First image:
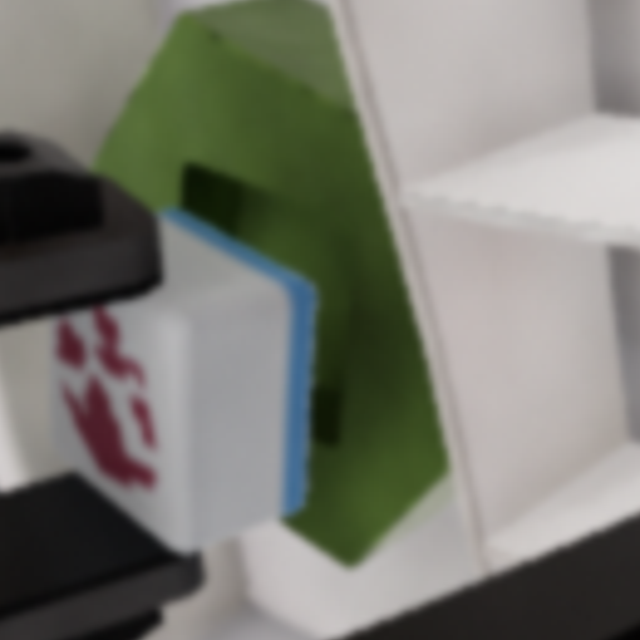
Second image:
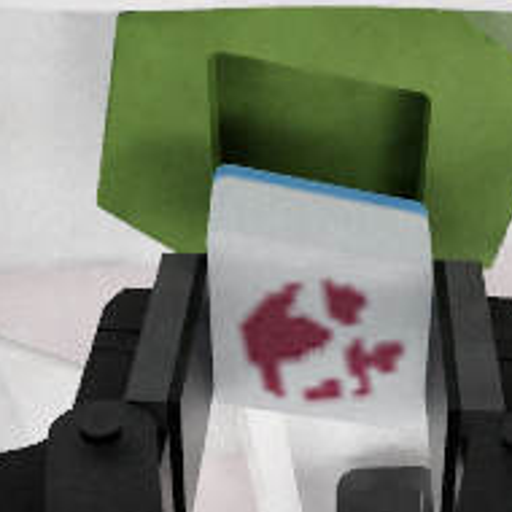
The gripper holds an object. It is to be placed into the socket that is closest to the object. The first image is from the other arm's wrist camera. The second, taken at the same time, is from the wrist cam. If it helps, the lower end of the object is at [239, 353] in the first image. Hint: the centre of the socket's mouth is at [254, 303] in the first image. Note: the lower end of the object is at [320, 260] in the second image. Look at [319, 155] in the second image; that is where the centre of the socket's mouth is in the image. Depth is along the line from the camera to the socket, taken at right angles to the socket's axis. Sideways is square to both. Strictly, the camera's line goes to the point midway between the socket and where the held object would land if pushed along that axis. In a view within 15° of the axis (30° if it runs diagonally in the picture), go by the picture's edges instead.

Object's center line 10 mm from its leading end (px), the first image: [169, 374]
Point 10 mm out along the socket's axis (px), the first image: [197, 327]
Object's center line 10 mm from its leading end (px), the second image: [320, 302]
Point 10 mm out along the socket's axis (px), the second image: [317, 201]
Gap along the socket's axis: 12 mm
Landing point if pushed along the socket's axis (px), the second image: [322, 203]
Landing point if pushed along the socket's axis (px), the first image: [309, 321]

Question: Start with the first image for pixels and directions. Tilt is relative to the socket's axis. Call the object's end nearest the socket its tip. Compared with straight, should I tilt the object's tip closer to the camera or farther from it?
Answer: Farther from the camera.

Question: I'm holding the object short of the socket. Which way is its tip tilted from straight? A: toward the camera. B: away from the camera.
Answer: A

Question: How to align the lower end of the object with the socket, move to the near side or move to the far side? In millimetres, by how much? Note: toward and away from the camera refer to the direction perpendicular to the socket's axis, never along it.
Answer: 9 mm to the far side

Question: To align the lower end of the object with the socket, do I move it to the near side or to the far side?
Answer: Far side

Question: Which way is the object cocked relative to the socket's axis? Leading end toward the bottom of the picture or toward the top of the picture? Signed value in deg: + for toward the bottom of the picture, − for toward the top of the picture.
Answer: +6

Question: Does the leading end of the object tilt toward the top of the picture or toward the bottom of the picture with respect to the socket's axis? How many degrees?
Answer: 6° down
